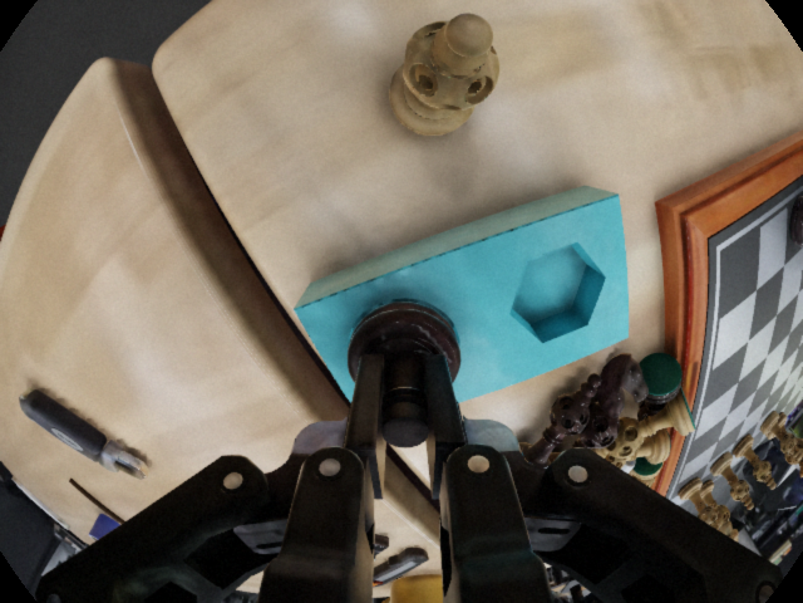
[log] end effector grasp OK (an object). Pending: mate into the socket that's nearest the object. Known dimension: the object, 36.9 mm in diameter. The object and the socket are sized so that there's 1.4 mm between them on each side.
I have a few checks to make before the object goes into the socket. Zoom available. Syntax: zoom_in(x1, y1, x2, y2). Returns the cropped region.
zoom_in(230, 250, 490, 510)
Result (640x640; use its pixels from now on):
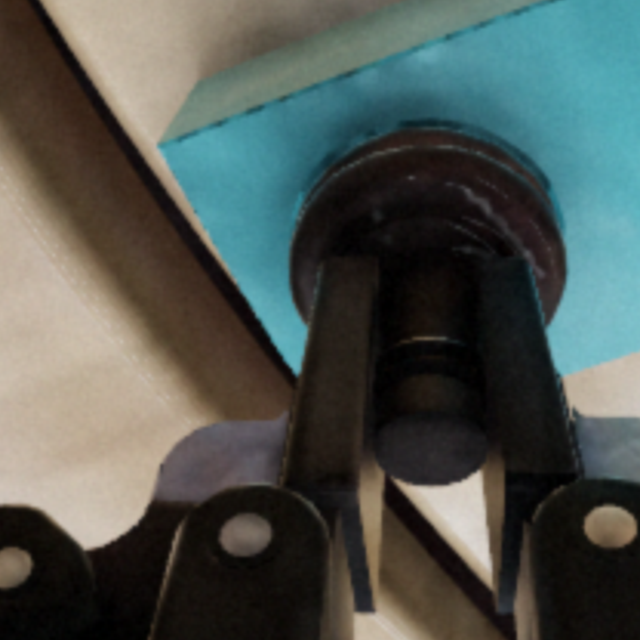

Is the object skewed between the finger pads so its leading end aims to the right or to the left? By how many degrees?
0°

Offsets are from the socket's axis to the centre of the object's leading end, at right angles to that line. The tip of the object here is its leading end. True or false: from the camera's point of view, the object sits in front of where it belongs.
True

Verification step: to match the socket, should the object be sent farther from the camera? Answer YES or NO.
YES

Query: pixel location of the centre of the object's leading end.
(427, 242)

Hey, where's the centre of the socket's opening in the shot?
(427, 247)

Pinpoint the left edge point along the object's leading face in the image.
(295, 244)

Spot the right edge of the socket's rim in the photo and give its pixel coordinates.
(566, 243)

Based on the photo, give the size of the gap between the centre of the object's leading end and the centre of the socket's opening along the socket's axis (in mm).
2.4 mm

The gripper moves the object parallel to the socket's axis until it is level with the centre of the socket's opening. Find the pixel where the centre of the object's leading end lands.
(426, 232)
